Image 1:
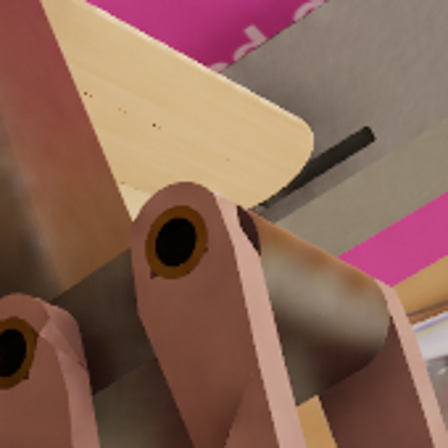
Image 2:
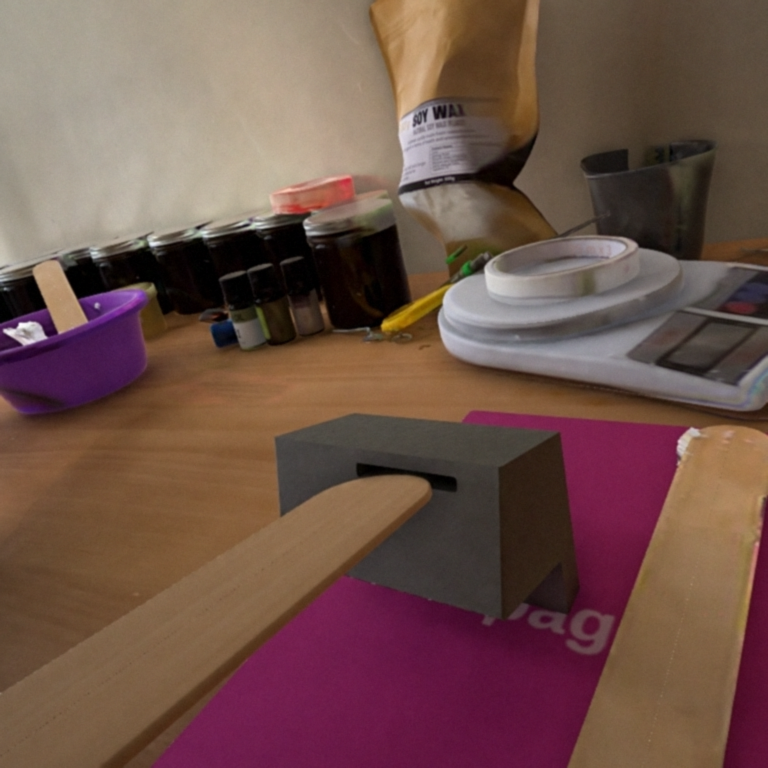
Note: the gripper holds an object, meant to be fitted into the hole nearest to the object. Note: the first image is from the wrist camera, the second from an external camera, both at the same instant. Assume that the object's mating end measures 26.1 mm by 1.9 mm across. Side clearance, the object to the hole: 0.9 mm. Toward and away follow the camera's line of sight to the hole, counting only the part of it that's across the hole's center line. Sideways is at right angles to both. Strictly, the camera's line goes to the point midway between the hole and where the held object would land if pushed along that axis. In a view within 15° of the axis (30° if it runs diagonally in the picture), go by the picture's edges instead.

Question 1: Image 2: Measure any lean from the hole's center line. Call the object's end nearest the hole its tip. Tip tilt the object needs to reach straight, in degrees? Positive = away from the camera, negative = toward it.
-2°
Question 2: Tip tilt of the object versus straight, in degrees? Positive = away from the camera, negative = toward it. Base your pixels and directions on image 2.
+2°
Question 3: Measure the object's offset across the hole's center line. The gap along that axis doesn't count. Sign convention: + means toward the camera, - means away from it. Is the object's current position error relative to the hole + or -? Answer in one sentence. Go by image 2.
The error is +.
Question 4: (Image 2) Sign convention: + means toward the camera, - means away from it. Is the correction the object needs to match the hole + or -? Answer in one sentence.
The correction is -.
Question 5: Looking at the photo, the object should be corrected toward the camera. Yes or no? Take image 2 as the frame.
No
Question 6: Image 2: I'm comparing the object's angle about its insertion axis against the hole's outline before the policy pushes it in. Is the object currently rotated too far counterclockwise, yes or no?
Yes.
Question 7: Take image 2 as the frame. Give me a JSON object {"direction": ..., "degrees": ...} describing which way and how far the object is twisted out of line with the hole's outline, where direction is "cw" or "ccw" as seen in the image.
{"direction": "ccw", "degrees": 7}
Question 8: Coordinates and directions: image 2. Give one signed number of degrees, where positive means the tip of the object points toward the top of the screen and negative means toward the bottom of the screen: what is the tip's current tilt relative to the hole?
6
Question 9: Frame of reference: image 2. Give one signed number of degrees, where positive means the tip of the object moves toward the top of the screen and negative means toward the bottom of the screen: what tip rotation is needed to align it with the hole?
-6
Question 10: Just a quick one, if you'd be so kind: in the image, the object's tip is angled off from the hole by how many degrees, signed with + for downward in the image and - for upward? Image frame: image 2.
-6°
